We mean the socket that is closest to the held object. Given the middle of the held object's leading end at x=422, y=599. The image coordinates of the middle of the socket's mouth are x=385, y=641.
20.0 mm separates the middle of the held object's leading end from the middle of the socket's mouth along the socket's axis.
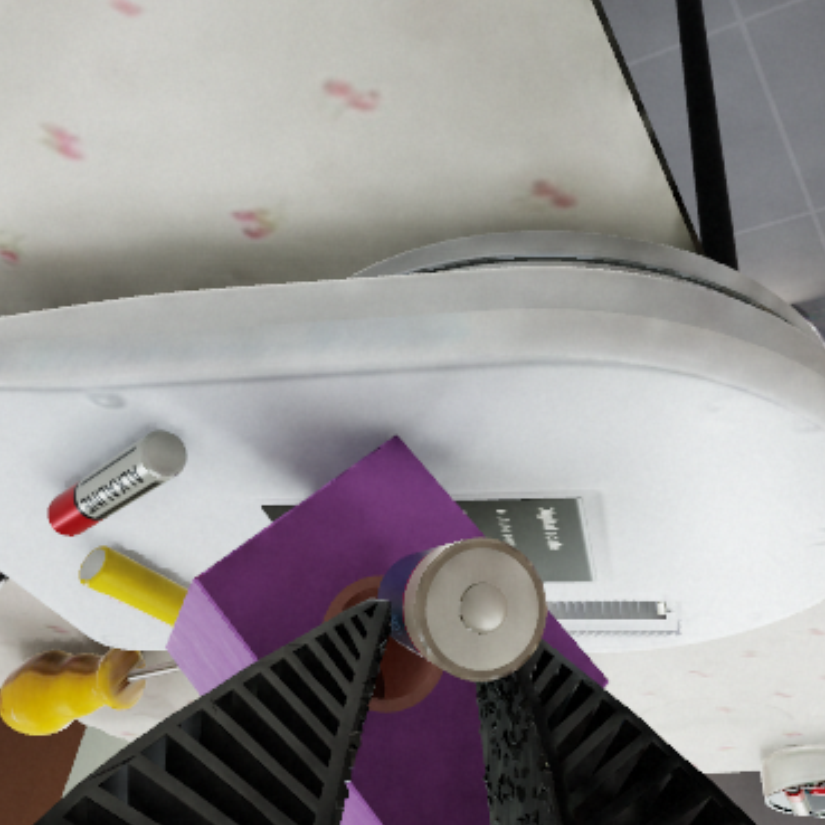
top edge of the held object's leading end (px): x=426, y=552
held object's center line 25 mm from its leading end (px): x=447, y=603
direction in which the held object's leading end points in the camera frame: [-0.20, 0.32, 0.93]
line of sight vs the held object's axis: 7°
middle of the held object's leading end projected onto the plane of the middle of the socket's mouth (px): x=384, y=639
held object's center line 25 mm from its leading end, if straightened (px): x=483, y=537
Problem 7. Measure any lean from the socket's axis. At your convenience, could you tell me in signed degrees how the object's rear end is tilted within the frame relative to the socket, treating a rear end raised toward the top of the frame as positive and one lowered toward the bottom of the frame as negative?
-21°
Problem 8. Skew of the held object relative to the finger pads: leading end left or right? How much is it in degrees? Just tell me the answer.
1° left
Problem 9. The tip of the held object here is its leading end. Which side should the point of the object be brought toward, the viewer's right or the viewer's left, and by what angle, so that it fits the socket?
The viewer's left, 9°
